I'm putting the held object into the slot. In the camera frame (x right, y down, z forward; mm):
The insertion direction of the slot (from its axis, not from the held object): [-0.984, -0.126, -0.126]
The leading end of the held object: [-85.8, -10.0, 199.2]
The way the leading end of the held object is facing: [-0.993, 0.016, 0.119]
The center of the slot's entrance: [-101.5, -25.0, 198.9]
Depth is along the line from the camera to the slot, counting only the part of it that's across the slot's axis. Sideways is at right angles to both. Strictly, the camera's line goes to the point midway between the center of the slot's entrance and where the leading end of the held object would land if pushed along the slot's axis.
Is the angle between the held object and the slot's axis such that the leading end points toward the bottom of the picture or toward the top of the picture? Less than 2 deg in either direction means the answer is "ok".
down
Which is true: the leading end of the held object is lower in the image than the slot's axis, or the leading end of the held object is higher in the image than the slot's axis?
lower
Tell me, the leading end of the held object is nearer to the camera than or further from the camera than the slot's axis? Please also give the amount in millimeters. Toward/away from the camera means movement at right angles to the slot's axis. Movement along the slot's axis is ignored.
nearer, 2.3 mm
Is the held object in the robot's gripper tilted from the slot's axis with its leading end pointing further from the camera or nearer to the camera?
further
